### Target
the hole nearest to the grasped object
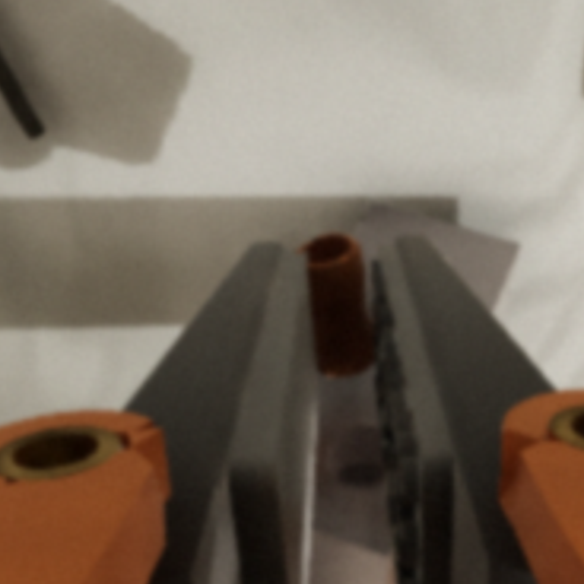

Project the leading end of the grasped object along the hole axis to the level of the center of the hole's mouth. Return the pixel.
(349, 403)
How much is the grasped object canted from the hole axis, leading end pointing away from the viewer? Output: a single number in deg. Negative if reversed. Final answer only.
-13
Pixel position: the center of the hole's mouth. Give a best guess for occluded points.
(363, 455)
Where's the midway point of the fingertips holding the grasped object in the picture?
(343, 330)
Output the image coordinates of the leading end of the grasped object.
(348, 362)
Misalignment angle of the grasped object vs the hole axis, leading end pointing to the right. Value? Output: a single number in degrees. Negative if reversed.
+8
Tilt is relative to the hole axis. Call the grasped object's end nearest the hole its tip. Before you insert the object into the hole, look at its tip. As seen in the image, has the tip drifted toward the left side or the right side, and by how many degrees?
The right side, 8 degrees
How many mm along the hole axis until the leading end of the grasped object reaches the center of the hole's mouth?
10 mm
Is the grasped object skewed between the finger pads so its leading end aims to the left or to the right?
right
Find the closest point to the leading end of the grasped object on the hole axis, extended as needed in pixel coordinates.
(364, 417)
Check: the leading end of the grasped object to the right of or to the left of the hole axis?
left
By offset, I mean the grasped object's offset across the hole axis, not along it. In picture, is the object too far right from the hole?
No
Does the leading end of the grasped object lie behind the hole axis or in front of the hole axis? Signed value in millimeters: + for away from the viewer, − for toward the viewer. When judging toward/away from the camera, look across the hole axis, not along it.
+9
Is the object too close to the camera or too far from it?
Too far
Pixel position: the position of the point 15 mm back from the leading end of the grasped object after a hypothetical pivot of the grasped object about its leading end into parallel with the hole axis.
(348, 284)
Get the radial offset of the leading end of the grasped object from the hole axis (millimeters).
9 mm
